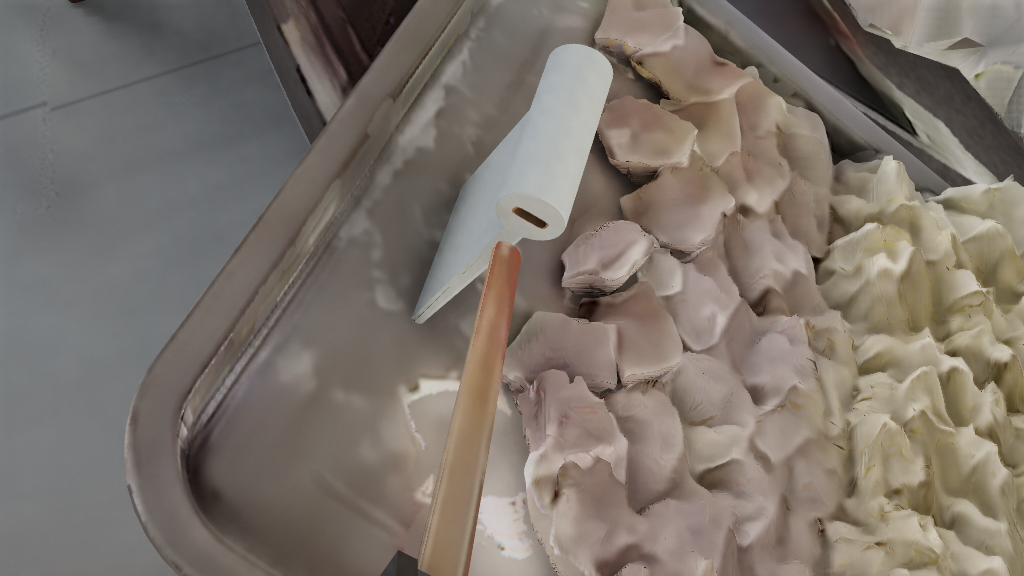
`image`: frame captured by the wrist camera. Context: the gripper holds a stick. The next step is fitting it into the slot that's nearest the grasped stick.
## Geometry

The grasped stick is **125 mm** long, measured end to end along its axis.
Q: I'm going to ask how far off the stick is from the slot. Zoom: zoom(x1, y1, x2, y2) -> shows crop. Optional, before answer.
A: zoom(400, 150, 610, 360)
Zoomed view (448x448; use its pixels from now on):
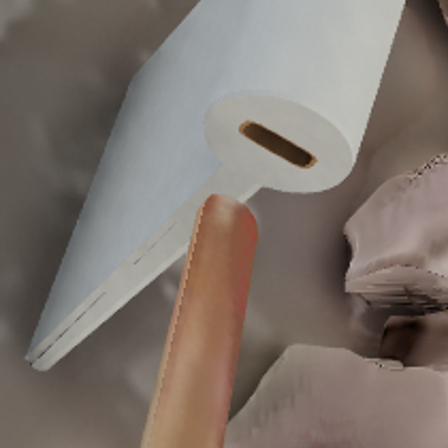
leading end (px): [231, 206]
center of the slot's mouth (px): [277, 145]
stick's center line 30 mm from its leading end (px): [194, 389]
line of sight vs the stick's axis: 37°
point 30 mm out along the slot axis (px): [199, 377]
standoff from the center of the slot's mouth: 7.4 mm
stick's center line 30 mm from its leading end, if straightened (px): [150, 444]
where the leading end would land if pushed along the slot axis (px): [250, 152]
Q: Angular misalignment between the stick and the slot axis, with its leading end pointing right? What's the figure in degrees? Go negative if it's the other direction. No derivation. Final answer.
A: -5
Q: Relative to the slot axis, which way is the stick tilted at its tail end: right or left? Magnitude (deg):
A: right, 5°
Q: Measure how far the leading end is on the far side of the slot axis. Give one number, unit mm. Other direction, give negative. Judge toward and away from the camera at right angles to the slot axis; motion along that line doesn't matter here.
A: 2.9
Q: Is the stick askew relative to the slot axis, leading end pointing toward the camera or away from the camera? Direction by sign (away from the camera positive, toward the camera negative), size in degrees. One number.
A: 20
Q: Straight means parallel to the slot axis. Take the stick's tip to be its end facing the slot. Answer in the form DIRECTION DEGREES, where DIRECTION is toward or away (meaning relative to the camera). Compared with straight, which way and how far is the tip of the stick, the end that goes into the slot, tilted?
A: away 20
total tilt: 20°
